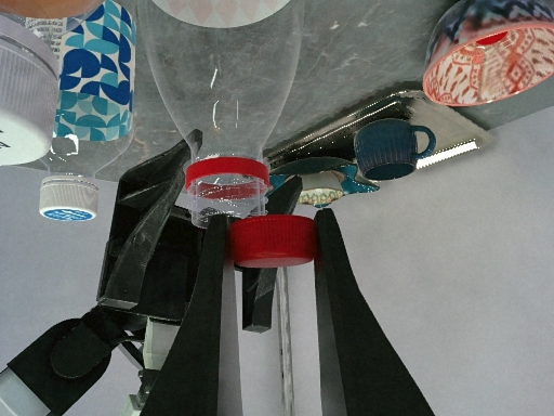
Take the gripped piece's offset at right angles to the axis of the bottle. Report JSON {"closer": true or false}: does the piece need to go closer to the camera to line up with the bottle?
{"closer": true}
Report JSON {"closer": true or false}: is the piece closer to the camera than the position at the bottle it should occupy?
{"closer": false}
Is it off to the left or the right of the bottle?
right
